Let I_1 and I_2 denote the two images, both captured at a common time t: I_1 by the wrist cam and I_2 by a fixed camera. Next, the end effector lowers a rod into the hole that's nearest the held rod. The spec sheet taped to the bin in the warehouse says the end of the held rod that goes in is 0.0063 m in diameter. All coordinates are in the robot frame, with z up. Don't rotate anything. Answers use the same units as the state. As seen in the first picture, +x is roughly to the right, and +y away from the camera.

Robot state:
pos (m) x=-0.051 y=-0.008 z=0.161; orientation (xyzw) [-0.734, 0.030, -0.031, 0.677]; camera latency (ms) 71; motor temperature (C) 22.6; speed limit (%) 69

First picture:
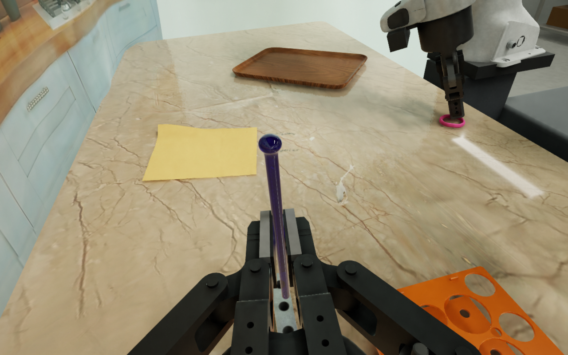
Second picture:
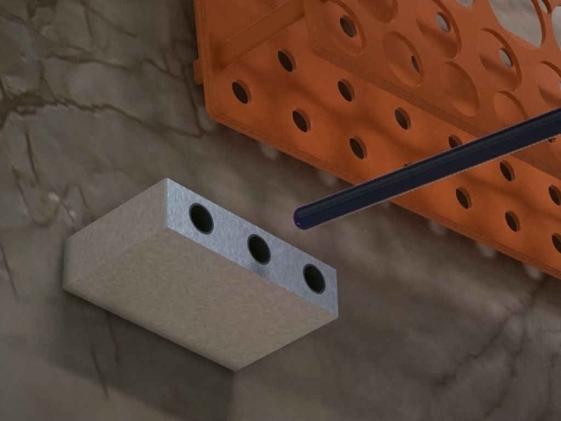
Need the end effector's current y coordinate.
-0.008
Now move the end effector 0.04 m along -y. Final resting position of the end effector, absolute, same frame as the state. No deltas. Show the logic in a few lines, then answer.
Now at x=-0.051 y=-0.008 z=0.161
Move by x=0.000 y=-0.040 z=0.000
x: -0.051 + 0.000 = -0.051
y: -0.008 - 0.040 = -0.048
z: 0.161 + 0.000 = 0.161
=> x=-0.051 y=-0.048 z=0.161
